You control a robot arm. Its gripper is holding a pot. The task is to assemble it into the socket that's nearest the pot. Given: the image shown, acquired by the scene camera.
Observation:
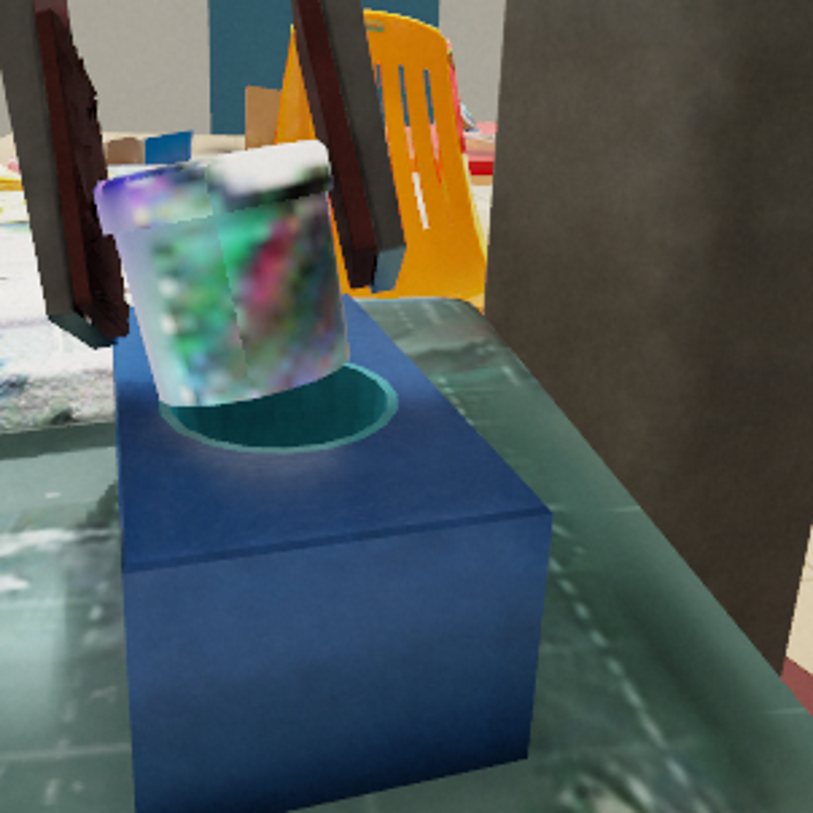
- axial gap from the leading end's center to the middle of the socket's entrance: 3.8 mm
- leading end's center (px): (255, 374)
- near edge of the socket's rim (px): (281, 448)
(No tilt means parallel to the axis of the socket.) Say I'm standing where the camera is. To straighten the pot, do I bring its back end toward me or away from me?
Toward
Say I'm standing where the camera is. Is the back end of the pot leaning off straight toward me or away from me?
Away
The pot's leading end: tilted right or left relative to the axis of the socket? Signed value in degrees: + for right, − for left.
12
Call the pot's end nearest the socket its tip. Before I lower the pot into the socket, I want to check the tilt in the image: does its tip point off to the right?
Yes
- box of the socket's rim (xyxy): [169, 356, 386, 448]
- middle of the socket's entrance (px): (279, 396)
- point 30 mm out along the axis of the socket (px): (280, 194)
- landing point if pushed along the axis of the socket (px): (255, 398)
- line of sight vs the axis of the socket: 66°
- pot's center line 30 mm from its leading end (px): (212, 168)
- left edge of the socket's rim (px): (169, 398)
